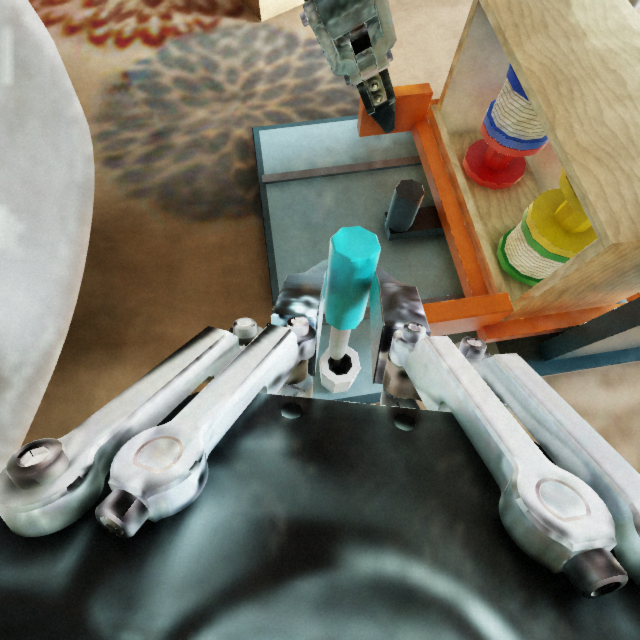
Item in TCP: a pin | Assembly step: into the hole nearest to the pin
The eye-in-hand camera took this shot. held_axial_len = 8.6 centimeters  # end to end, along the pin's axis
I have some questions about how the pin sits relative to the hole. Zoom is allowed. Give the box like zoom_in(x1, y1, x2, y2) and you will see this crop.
zoom_in(280, 310, 380, 410)
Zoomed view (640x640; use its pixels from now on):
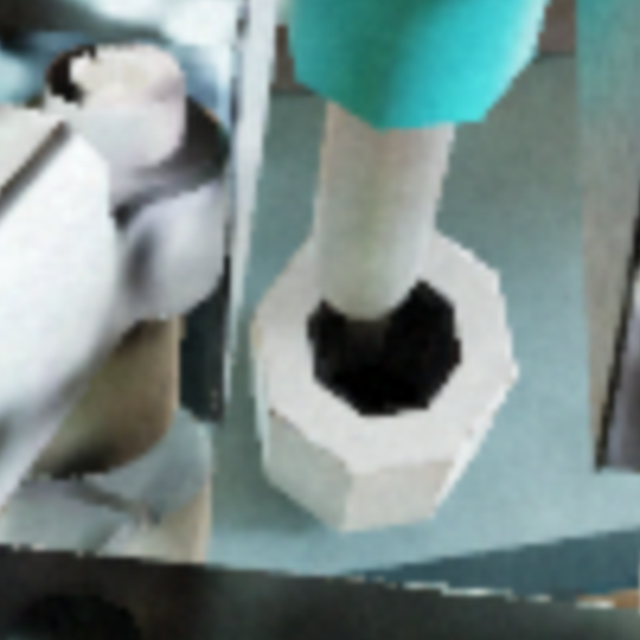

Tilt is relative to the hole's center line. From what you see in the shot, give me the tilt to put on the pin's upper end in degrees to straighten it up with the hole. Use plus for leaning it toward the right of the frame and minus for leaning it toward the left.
-2.5°

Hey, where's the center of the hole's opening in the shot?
(384, 341)

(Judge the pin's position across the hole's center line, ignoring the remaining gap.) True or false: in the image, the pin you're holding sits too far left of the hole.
True

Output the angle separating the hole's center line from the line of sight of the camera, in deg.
13.4

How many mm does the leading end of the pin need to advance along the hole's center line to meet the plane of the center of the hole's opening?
Hard to tell from nearly end-on: probably 0 to 20 mm. A look from the side would settle it.

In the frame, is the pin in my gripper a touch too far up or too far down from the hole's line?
up

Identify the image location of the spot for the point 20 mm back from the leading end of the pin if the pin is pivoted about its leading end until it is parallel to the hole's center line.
(371, 231)

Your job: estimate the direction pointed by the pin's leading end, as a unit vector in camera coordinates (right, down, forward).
[-0.04, 0.55, 0.83]

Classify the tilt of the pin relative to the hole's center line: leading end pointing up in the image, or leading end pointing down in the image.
down

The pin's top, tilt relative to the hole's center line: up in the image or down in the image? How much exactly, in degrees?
13.6° up

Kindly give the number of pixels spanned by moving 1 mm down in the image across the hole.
11.1

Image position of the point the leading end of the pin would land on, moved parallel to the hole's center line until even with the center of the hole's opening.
(358, 305)

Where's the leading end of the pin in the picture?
(360, 294)
